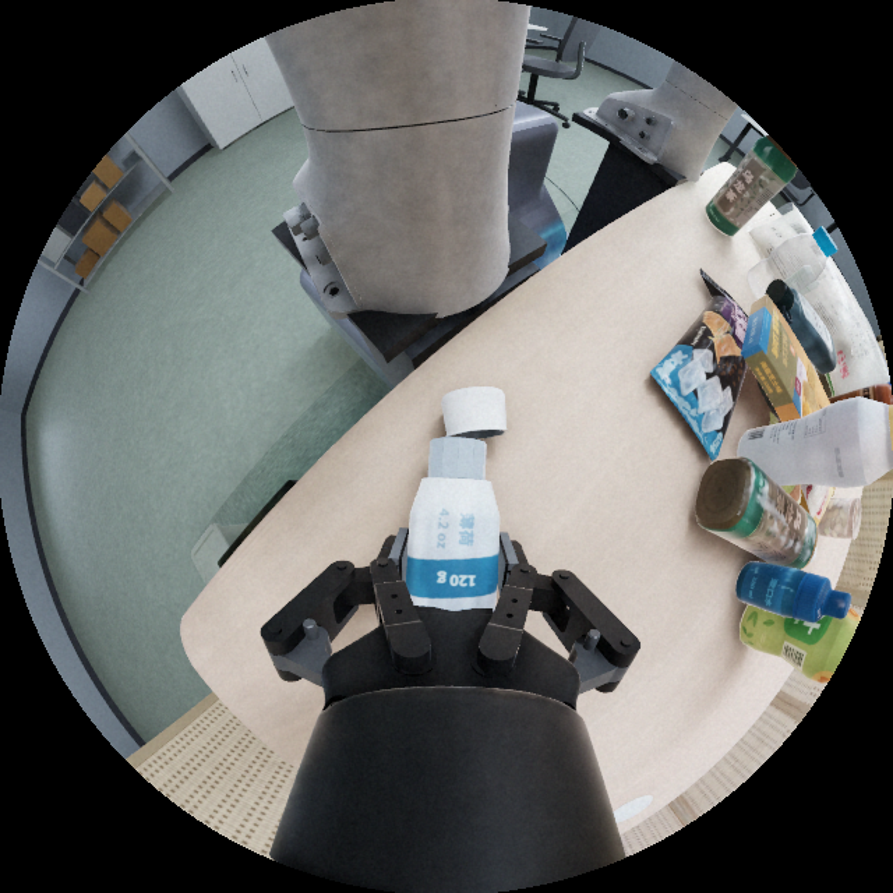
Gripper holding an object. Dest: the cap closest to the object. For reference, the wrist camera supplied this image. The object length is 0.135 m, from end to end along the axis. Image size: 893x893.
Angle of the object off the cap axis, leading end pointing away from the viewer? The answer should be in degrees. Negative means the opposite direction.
4

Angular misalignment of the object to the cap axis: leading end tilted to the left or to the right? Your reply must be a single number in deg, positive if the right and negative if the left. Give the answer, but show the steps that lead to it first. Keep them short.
Leading end at (458, 442)
50 mm back along its center line: (454, 529)
If it were straight, that would be at (466, 528)
The difference has a component of 11.8 px to the left
At about 1.76 px/mm, that's 11.8 / 1.76 = 6.7 mm
Its tail end leans asin(6.7 / 50) = 8° that way, so its leading end points to the right
Final answer: 8
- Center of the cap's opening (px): (476, 435)
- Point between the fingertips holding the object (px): (452, 547)
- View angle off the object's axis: 79°
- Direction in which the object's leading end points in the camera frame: [0.05, -0.98, 0.17]
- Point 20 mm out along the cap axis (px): (480, 467)
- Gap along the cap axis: 4.6 mm
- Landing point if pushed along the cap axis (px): (457, 434)
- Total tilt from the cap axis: 9°
